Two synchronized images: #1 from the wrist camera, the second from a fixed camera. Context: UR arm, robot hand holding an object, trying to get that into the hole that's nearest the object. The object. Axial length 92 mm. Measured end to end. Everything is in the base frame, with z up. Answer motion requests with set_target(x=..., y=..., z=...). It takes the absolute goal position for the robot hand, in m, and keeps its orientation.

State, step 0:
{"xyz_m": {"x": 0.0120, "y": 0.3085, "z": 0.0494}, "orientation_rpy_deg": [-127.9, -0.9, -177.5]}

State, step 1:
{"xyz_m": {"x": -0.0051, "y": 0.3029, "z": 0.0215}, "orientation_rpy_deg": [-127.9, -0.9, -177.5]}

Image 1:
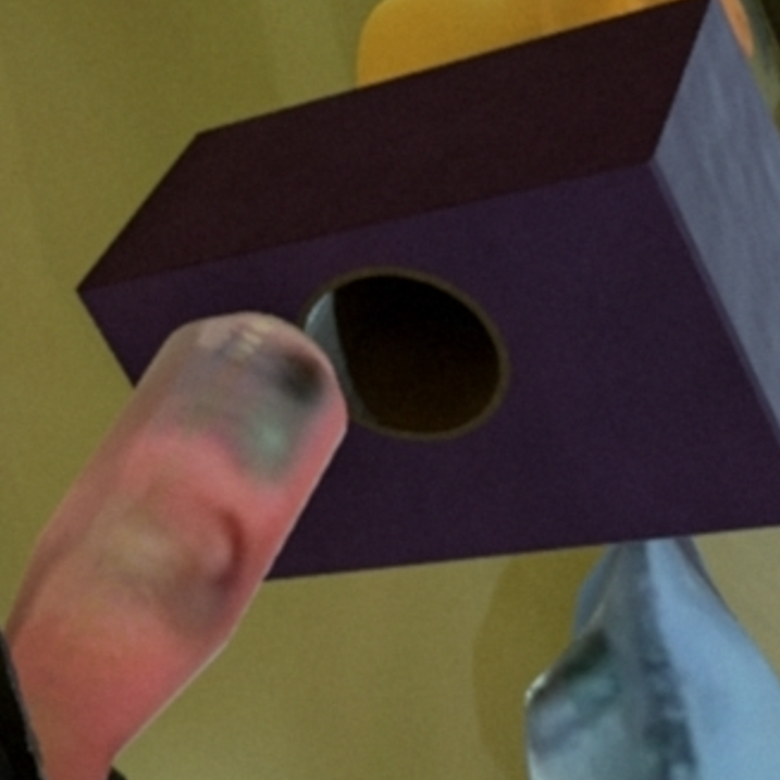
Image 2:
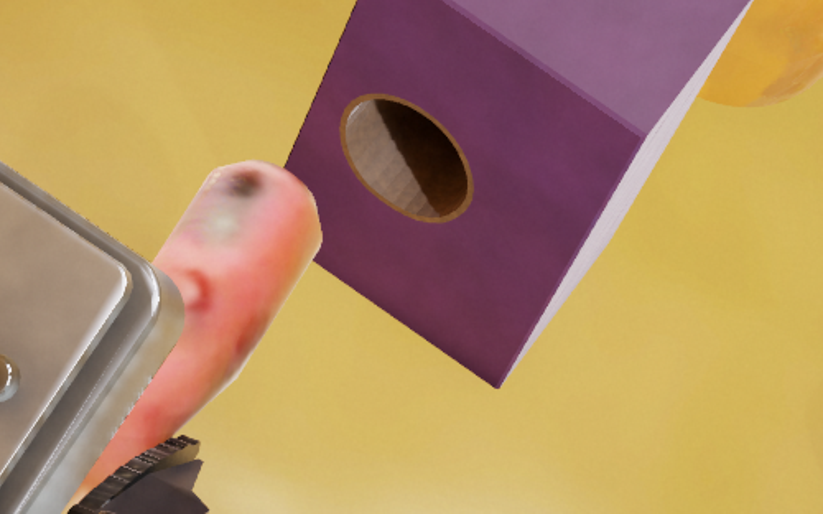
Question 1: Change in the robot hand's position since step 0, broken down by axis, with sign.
{"x": -0.0171, "y": -0.0056, "z": -0.0279}
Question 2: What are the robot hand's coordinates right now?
{"x": -0.0051, "y": 0.3029, "z": 0.0215}
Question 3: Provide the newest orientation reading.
[-127.9, -0.9, -177.5]
